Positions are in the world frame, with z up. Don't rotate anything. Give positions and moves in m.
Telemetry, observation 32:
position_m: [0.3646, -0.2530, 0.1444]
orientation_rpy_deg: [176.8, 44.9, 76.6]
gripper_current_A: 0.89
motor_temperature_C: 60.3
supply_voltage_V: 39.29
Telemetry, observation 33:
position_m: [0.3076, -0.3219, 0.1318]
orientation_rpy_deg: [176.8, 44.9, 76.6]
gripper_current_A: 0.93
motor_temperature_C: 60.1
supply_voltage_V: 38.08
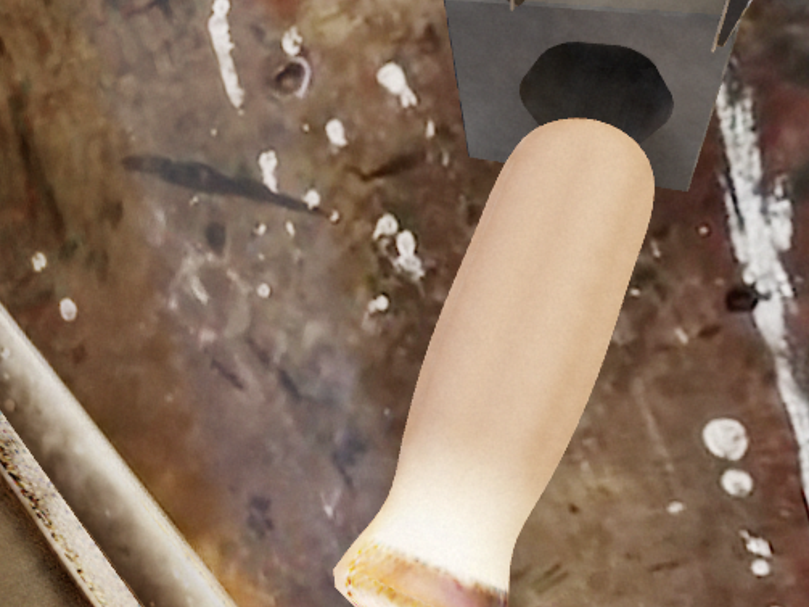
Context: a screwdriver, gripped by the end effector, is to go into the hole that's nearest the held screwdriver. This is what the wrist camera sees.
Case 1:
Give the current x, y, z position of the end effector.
[0.3076, -0.3219, 0.1318]

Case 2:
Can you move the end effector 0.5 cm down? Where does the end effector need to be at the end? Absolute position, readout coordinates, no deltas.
[0.3076, -0.3219, 0.1268]

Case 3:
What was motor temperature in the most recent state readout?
60.1 C
